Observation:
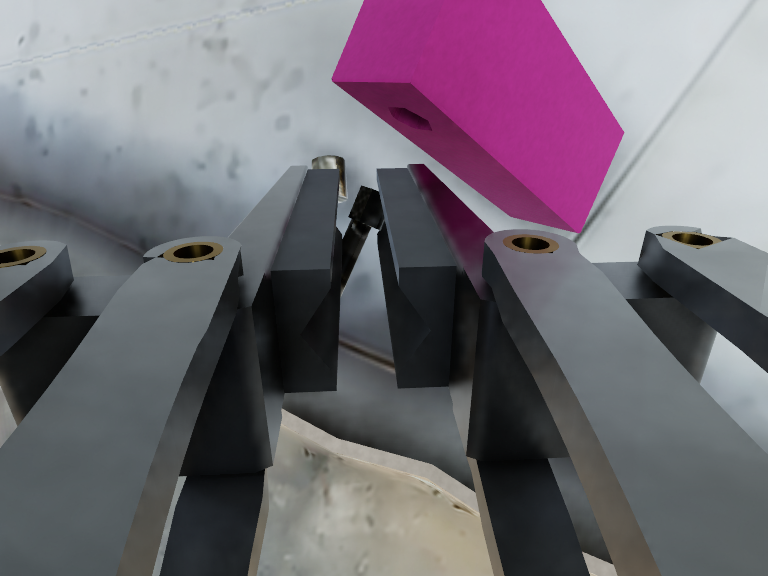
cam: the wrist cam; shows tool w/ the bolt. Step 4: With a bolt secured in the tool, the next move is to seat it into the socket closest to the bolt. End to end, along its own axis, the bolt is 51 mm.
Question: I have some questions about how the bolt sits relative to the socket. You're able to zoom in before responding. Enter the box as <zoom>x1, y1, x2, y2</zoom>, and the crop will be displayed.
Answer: <zoom>250, 80, 500, 330</zoom>
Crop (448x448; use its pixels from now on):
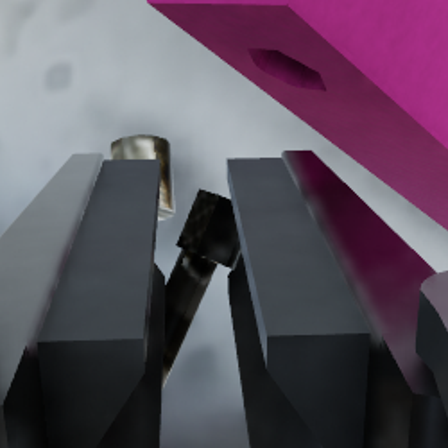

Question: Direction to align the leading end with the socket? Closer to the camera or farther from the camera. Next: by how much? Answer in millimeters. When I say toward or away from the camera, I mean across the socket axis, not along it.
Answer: Farther, 2.0 mm

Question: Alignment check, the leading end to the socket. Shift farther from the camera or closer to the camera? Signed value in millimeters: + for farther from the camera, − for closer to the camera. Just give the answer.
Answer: +2.0

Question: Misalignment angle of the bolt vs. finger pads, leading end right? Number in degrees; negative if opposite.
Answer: +24.9

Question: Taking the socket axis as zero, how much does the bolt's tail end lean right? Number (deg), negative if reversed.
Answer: -0.3

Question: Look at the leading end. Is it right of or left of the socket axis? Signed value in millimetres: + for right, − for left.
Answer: -0.3

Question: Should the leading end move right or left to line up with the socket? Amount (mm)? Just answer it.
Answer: Right, 0.3 mm

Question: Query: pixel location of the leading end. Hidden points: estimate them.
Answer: x=229, y=201

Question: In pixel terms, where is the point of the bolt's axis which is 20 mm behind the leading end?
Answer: x=172, y=333

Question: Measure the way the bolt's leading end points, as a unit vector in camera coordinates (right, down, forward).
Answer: [0.40, -0.91, -0.08]

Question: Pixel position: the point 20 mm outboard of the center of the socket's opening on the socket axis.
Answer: x=231, y=202

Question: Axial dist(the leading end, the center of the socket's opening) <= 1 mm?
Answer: No

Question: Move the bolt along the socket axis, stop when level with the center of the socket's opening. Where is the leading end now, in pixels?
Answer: x=286, y=64
